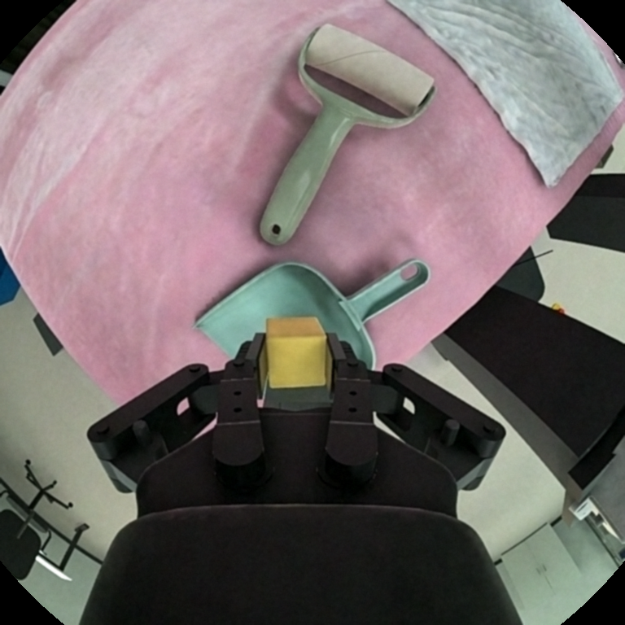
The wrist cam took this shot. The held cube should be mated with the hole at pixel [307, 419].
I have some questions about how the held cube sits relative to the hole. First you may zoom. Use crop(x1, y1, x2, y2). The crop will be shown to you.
crop(210, 290, 370, 450)
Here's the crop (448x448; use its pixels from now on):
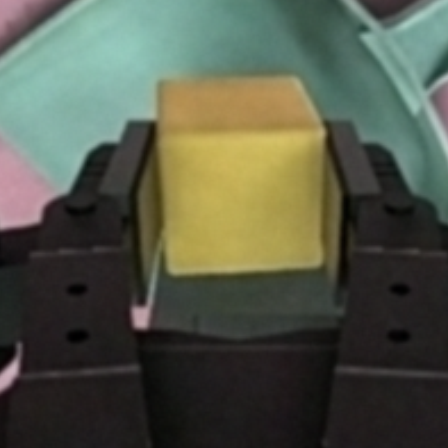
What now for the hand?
Twist the held cube 6° clockwise, as seen from its tail end. Move the held cube 7.5 mm right and 21.0 mm closer to the camera. Then slide it straight in.
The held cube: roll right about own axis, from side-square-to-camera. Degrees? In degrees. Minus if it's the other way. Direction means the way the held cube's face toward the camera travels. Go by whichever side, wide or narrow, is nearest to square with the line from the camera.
5
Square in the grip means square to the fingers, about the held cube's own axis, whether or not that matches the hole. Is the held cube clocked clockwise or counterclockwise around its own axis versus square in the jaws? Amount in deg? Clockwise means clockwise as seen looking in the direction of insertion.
Counterclockwise, 6°
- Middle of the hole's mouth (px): [272, 362]
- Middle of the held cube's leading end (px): [237, 234]
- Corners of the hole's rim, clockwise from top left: [193, 313], [343, 312], [365, 417], [185, 420]
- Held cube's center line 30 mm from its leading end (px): [236, 107]
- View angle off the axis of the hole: 50°
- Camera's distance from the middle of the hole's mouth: 16.5 cm
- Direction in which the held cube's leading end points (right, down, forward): [-0.02, 0.95, 0.30]
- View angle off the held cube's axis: 60°
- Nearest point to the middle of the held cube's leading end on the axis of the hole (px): [273, 288]
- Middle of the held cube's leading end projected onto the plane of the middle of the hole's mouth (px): [238, 304]
